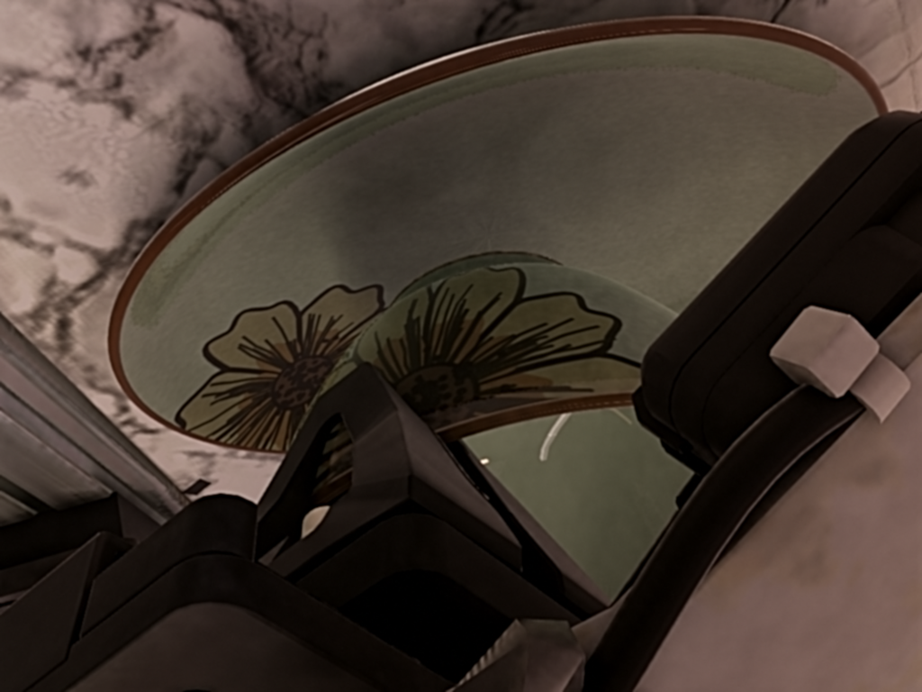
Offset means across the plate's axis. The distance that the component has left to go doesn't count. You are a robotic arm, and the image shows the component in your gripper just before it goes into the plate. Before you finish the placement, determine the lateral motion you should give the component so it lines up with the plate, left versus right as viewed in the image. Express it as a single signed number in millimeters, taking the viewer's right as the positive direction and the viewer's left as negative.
+8.0 mm
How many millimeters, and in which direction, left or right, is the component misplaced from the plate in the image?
8.0 mm, left
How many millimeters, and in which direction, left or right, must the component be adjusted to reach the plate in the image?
8.0 mm, right
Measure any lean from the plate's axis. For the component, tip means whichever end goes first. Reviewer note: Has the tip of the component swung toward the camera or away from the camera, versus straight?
The tip has swung 12° away from the camera.
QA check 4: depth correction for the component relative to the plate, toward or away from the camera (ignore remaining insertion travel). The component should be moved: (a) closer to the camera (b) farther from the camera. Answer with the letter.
b
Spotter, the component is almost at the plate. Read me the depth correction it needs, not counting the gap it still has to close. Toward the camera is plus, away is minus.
-10.5 mm
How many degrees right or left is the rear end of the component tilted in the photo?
3° left.
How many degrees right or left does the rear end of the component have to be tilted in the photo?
3° right.
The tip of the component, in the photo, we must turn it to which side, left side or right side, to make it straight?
left
